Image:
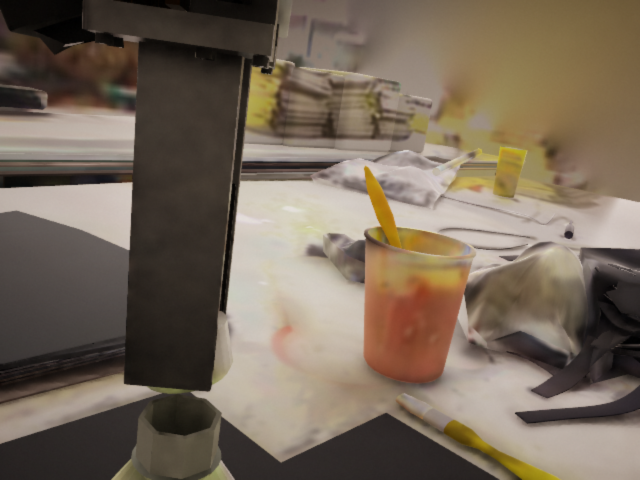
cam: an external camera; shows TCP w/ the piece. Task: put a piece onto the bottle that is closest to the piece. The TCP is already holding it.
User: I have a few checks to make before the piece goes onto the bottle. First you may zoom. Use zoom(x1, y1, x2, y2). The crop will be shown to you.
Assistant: zoom(110, 330, 260, 480)
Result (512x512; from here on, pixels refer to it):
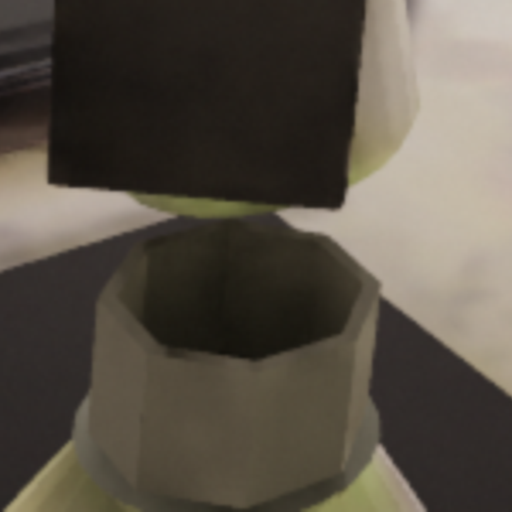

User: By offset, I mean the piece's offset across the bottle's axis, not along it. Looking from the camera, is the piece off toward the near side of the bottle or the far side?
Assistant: Far side

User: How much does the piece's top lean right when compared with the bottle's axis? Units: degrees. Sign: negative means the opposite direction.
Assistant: -11.6

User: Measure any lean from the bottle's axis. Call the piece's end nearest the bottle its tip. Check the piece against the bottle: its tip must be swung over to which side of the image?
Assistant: Left

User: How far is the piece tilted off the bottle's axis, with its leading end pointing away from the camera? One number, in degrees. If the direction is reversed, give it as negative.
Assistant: -2.1

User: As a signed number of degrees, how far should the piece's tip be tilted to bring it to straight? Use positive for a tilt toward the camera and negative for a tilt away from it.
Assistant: -2.1°
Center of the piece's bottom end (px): (263, 145)
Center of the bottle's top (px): (244, 291)
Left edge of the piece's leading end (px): (106, 166)
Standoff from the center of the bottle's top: 6.0 mm
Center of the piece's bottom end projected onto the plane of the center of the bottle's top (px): (257, 204)
